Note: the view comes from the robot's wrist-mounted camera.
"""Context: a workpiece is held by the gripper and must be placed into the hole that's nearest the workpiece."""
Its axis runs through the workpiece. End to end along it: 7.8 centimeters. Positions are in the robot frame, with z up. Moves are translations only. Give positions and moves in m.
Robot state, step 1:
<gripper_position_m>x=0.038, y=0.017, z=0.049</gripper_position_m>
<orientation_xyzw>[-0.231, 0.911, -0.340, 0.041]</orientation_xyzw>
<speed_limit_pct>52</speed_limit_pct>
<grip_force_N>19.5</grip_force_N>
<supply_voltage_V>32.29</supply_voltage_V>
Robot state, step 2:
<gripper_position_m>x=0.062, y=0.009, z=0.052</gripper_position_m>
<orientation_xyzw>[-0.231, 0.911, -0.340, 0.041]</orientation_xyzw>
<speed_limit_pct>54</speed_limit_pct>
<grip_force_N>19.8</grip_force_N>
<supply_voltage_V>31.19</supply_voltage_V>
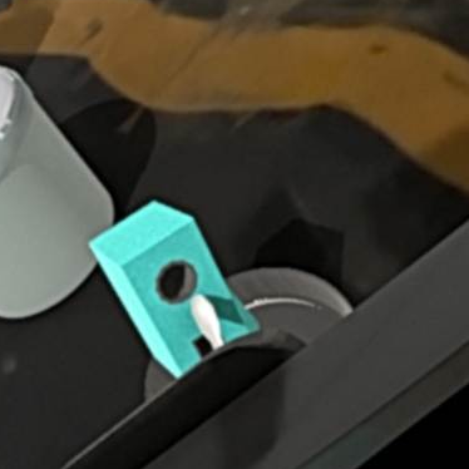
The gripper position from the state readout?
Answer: x=0.062, y=0.009, z=0.052
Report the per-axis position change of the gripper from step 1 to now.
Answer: x=0.024, y=-0.008, z=0.003
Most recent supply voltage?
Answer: 31.19 V
